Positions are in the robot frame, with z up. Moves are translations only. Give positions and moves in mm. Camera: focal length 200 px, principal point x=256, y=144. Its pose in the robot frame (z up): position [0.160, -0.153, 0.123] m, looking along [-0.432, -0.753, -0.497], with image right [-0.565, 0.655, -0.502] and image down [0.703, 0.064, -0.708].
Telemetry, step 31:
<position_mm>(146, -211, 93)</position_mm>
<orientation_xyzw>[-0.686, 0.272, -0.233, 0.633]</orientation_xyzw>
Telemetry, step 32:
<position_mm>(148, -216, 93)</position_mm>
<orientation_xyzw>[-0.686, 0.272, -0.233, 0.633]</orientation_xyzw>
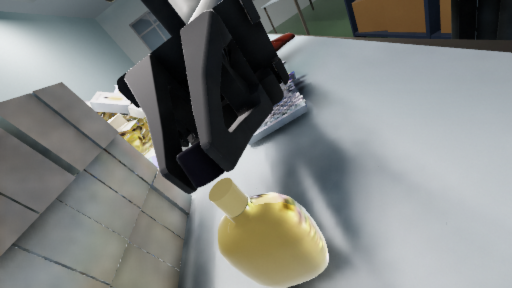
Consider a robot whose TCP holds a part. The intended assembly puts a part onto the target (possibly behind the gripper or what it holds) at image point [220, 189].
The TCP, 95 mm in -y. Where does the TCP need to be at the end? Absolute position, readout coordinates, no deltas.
(148, -311, 93)

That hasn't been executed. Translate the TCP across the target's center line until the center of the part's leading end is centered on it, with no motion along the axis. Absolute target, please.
(149, -217, 93)

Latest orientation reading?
[-0.686, 0.272, -0.233, 0.633]

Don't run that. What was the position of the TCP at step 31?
(146, -211, 93)
